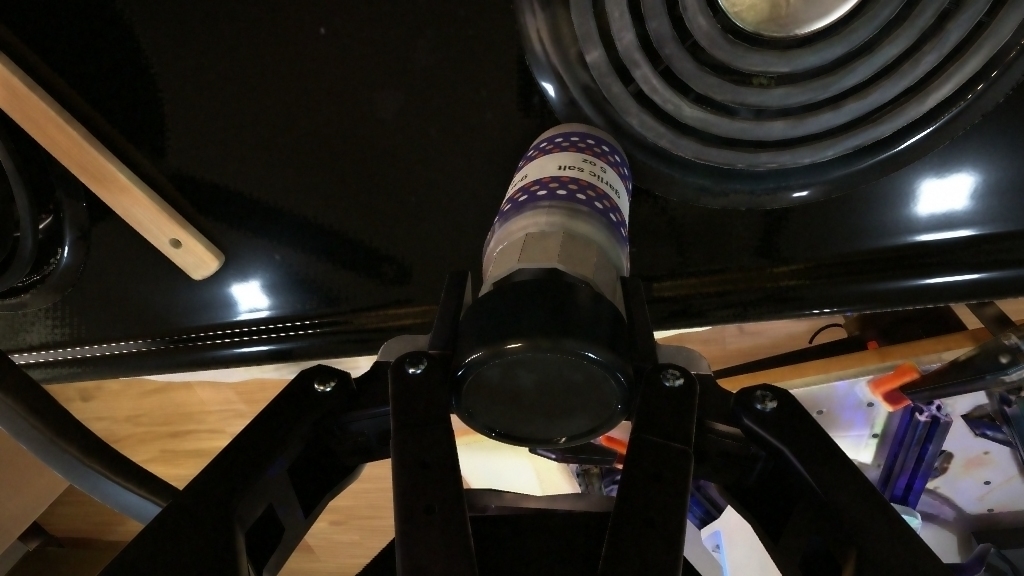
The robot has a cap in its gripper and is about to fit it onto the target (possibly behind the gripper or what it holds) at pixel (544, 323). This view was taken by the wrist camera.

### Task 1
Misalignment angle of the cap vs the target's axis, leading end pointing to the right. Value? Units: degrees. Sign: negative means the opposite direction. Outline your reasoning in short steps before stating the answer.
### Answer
Leading end at (543, 336)
20 mm back along its center line: (541, 399)
If it were straight, that would be at (532, 389)
The difference has a component of 10.3 px to the right
At about 4.21 px/mm, that's 10.3 / 4.21 = 2.4 mm
Its rear end leans asin(2.4 / 20) = 7° that way, so its leading end points to the left
=> -7
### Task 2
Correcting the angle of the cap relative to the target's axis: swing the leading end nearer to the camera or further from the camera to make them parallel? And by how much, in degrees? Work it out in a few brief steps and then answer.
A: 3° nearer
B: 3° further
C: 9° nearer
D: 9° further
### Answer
Leading end at (543, 336)
20 mm back along its center line: (541, 399)
If it were straight, that would be at (532, 389)
The difference has a component of 9.5 px further from the camera
At about 2.99 px/mm, that's 9.5 / 2.99 = 3.2 mm
Its rear end leans asin(3.2 / 20) = 9° that way, so its leading end points nearer to the camera
=> D
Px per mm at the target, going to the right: 3.7
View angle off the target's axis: 38°
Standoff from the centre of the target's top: 5.2 mm
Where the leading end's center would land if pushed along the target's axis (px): (546, 324)
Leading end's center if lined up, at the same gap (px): (541, 335)
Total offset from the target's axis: 0.8 mm
